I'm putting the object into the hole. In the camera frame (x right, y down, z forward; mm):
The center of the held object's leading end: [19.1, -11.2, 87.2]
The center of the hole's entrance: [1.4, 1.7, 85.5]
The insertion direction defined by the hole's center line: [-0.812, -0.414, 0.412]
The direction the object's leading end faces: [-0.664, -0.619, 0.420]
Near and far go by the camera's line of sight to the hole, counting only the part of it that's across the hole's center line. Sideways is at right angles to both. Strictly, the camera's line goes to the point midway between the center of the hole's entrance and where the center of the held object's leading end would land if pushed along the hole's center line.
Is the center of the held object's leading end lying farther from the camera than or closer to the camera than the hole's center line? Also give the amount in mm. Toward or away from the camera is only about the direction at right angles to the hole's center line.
8 mm farther
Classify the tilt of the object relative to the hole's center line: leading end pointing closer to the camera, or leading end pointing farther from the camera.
farther
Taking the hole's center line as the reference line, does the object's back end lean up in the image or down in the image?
down
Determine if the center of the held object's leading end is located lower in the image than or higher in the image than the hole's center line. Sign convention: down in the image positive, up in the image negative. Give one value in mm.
-19
